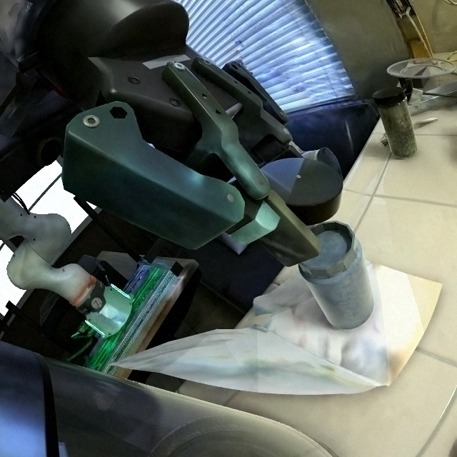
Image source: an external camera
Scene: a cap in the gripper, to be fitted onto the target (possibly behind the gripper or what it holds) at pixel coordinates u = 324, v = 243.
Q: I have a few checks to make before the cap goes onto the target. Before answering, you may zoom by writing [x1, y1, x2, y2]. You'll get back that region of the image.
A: [220, 140, 380, 300]
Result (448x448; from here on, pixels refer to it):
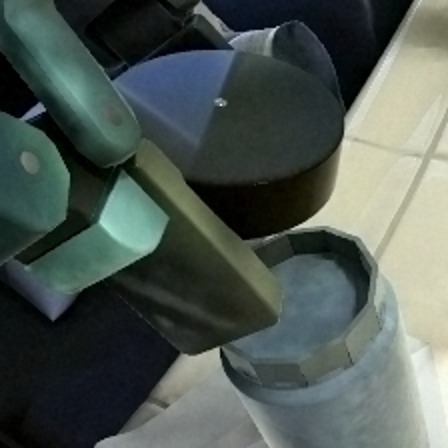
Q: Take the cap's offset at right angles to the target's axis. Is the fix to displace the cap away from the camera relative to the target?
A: No
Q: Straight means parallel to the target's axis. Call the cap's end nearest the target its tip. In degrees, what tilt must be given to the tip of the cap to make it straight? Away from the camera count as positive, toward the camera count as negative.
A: -7.0°
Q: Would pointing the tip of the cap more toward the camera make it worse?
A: No
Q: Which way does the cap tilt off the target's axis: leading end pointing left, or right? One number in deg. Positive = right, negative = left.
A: -23.4
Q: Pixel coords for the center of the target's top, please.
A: [291, 290]
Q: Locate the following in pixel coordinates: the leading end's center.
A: [218, 161]
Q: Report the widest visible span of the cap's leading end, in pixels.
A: 237
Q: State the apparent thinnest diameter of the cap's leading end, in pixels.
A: 142
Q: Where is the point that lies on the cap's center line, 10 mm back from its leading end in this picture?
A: [219, 114]
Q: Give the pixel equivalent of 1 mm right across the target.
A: 4.7
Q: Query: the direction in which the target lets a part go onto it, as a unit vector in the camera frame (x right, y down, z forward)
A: [0.54, 0.68, 0.49]
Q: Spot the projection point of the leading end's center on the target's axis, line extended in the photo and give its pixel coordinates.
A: [232, 163]
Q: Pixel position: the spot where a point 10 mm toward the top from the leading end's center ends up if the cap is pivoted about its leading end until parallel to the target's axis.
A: [196, 118]
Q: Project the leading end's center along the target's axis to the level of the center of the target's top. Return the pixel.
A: [279, 285]
